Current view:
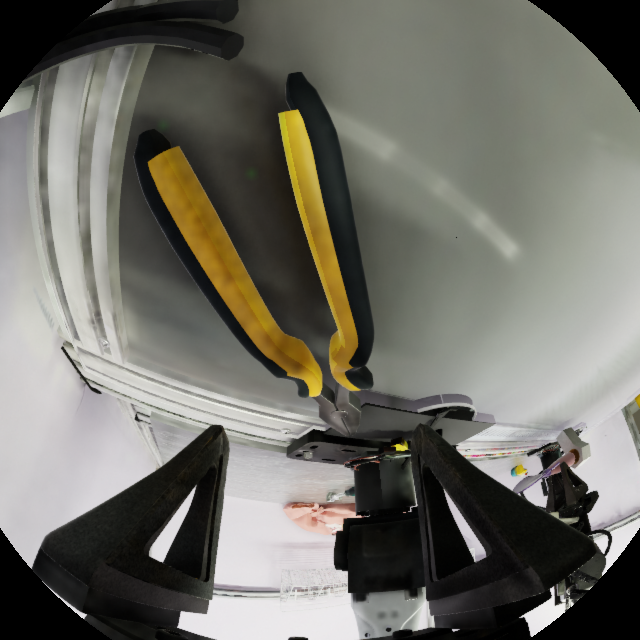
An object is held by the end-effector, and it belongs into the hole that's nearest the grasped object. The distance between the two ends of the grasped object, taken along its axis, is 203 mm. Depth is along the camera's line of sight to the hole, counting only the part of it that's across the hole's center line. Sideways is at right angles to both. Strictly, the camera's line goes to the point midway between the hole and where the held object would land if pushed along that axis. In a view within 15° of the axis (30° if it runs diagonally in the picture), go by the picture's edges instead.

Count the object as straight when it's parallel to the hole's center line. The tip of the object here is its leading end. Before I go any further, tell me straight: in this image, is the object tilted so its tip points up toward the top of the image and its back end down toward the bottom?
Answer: Yes

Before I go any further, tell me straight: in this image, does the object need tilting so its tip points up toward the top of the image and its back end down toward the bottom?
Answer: No

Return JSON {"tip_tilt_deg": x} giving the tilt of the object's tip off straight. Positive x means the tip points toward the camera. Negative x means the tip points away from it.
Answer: {"tip_tilt_deg": -9}
